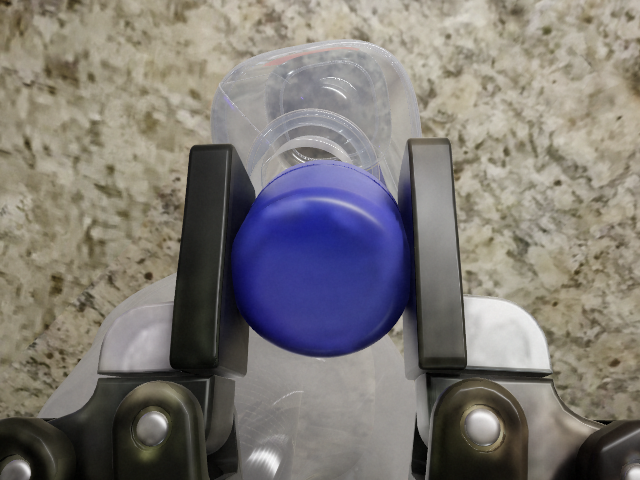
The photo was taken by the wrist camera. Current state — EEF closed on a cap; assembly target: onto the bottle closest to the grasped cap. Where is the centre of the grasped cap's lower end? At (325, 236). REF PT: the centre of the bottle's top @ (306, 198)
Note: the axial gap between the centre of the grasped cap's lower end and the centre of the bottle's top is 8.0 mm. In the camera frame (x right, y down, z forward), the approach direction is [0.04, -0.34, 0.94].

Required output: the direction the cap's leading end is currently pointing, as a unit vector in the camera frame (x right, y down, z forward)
[0.06, -0.35, 0.93]

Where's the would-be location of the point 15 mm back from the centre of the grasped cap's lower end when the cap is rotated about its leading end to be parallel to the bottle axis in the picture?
(322, 266)

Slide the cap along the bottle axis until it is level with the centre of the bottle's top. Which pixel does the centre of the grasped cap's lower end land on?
(326, 224)

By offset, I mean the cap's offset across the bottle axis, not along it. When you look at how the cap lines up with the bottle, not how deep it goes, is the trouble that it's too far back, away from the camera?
Yes

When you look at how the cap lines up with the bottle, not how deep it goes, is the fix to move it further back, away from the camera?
No

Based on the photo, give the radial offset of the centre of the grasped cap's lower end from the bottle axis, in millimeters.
7
